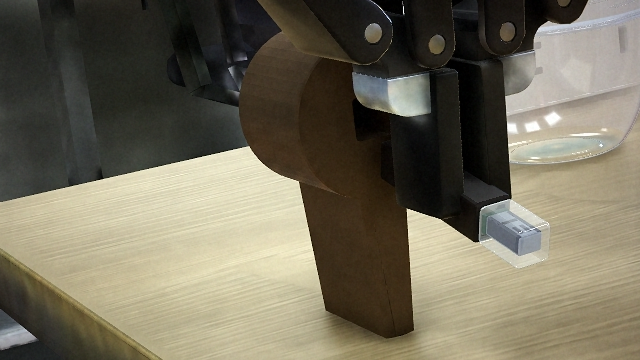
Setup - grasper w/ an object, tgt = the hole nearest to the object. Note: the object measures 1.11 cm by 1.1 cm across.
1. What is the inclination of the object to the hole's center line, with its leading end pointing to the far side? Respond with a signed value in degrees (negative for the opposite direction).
-9.3
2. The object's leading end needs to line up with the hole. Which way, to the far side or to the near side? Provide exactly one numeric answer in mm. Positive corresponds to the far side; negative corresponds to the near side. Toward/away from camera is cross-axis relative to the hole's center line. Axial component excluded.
-6.8
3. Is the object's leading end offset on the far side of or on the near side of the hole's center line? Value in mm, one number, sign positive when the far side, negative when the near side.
6.8
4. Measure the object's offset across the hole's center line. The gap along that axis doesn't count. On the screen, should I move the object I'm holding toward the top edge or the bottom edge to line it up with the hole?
top
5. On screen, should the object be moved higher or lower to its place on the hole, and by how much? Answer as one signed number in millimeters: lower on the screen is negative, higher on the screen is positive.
+8.8 mm
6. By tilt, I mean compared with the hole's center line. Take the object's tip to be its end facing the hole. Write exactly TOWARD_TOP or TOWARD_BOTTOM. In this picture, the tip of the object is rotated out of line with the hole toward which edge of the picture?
TOWARD_TOP
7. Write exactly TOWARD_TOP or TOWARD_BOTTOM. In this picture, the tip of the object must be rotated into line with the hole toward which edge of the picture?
TOWARD_BOTTOM
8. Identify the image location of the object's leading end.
[395, 155]
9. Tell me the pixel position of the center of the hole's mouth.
[373, 116]
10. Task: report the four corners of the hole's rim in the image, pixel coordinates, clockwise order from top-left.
[351, 99], [389, 90], [394, 133], [356, 142]
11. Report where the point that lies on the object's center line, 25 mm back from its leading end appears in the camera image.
[449, 190]
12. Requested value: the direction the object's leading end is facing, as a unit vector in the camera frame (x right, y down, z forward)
[-0.52, -0.37, 0.77]
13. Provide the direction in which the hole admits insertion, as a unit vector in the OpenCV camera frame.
[-0.45, -0.14, 0.88]
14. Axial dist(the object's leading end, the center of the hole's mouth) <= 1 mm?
no
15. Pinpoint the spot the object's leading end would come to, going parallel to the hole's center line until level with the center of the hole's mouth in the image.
[386, 152]
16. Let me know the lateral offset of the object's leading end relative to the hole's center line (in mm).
11.1 mm
